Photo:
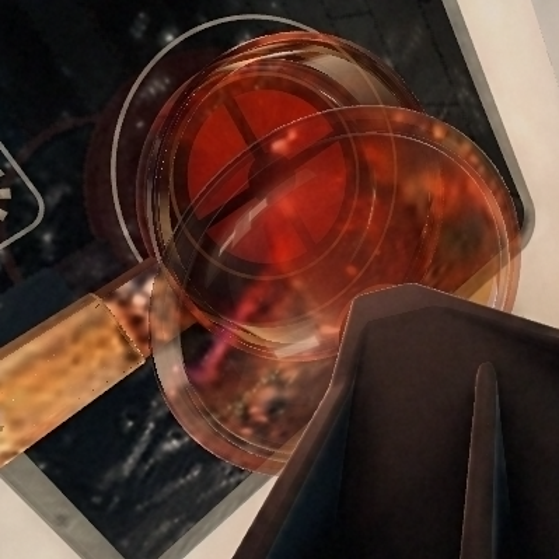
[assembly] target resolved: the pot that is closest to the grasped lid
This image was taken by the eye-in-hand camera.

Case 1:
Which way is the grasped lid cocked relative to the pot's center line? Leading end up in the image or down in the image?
up
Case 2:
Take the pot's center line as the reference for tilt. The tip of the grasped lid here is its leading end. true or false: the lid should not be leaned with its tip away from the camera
true
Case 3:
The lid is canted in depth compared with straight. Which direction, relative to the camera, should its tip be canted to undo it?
Toward the camera
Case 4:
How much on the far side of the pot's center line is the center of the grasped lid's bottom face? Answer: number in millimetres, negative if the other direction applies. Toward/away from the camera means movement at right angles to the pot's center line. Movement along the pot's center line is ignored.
-13.4
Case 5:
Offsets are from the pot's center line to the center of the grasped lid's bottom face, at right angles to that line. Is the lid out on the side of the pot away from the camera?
No
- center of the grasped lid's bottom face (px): (355, 303)
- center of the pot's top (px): (315, 202)
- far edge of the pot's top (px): (432, 234)
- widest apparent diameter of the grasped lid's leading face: 404 px
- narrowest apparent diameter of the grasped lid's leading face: 327 px
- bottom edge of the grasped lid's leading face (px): (290, 472)
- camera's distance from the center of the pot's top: 20.8 cm
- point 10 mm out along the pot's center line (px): (334, 205)
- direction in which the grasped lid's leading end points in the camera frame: [-0.52, -0.39, 0.76]
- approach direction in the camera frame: [-0.64, -0.16, 0.75]
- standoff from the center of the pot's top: 48.8 mm
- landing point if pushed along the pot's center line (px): (252, 269)
